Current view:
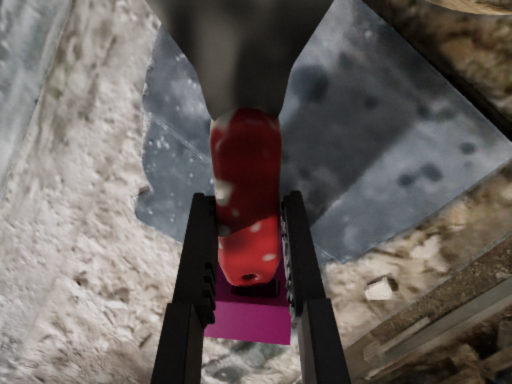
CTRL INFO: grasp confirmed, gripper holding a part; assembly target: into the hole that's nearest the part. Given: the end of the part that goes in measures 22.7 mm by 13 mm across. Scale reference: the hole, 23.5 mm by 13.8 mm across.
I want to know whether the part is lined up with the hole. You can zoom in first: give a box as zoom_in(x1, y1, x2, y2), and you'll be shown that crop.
zoom_in(170, 150, 370, 350)
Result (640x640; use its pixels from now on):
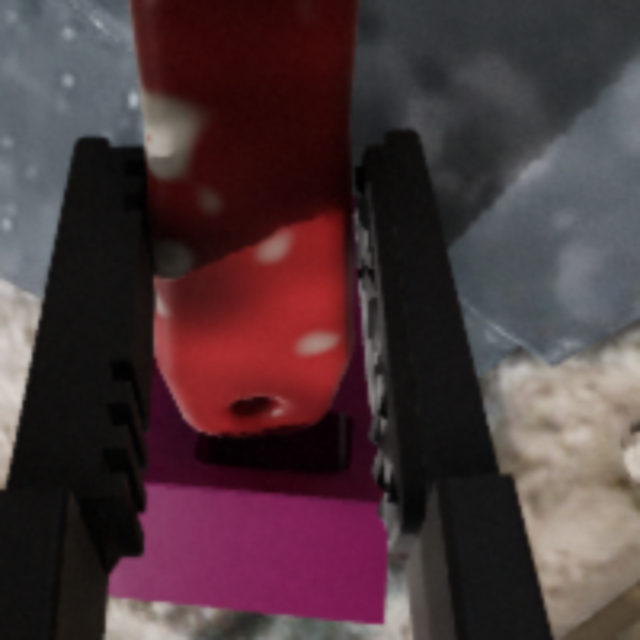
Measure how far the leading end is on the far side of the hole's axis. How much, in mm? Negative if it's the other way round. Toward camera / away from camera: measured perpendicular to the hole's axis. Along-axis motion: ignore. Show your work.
Leading end at (255, 399), hole at (275, 437)
Gap along the axis ≈ 4.6 mm
Pushed straight in, it lands at (256, 423)
Its miss has a component of 14.8 px further from the camera
Scale that way ≈ 4.45 px/mm
Offset = 14.8 / 4.45 = 3.3 mm
So: 3.3
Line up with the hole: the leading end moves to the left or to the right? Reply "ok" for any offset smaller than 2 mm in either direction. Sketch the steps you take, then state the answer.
Leading end at (255, 399), hole at (275, 437)
Gap along the axis ≈ 4.6 mm
Pushed straight in, it lands at (256, 423)
Its miss has a component of 18.7 px to the left
Scale that way ≈ 6.48 px/mm
Offset = 18.7 / 6.48 = 2.9 mm
So: right
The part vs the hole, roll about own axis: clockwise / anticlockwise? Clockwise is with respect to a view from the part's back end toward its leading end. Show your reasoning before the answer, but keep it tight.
Across its leading end, its midline runs from (212, 402) to (298, 397)
Matched to the hole, that would run from (212, 394) to (298, 405)
So it's rolled about 11° anticlockwise
So: anticlockwise
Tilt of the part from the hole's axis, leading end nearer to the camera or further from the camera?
further
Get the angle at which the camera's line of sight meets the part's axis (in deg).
22 degrees
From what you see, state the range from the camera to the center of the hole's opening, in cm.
16.3 cm
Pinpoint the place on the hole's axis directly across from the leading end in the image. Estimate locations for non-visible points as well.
(274, 413)
